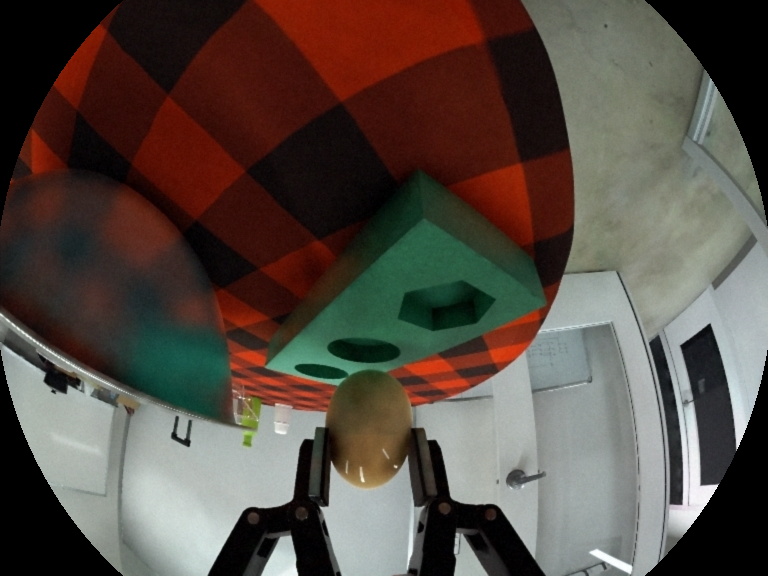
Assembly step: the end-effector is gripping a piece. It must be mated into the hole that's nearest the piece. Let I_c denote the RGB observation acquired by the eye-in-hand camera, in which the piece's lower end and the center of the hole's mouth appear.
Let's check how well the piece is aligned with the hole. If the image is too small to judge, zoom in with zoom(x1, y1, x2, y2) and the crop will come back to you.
zoom(220, 260, 510, 550)
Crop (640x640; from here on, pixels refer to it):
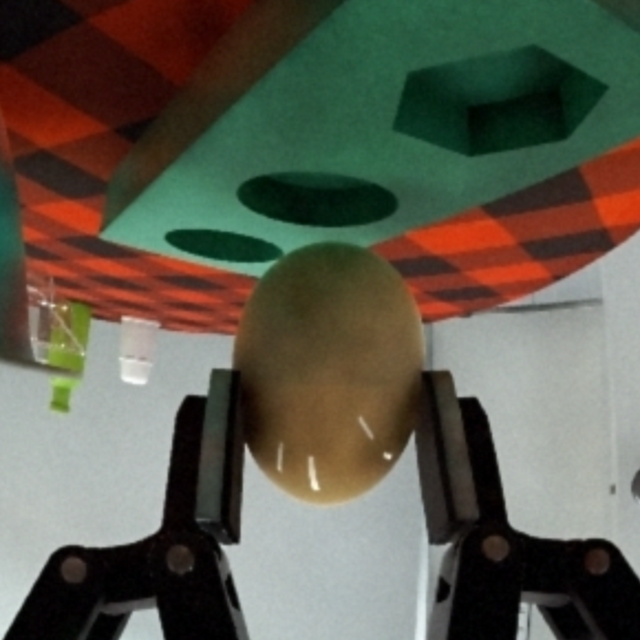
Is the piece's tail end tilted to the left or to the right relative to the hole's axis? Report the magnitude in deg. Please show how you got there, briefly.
Leading end at [337, 241]
50 mm back along its center line: [324, 443]
If it were straight, that would be at [326, 451]
The difference has a component of 1.5 px to the left
At about 4.43 px/mm, that's 1.5 / 4.43 = 0.3 mm
Its tail end leans asin(0.3 / 50) = 0° that way
So: 0°
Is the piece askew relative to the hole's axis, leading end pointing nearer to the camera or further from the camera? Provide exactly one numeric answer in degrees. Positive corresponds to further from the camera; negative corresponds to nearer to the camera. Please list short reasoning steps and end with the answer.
If it were straight, the piece would be seen about 74° from end-on
It's seen about 86° from end-on
Its tail end leans 86 - 74 = 12° further from the camera, so its leading end points nearer to the camera
So: -12
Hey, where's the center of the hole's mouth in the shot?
[317, 202]
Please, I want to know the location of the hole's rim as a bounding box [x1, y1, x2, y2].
[236, 171, 398, 227]
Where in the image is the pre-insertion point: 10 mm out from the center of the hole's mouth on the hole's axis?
[314, 241]
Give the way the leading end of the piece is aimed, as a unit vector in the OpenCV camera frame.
[0.06, -0.93, 0.36]
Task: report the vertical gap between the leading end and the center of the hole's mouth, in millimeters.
9.6
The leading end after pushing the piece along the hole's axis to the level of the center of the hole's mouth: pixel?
[339, 204]
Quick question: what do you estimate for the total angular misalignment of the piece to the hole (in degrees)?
12
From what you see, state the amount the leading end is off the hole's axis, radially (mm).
5.6
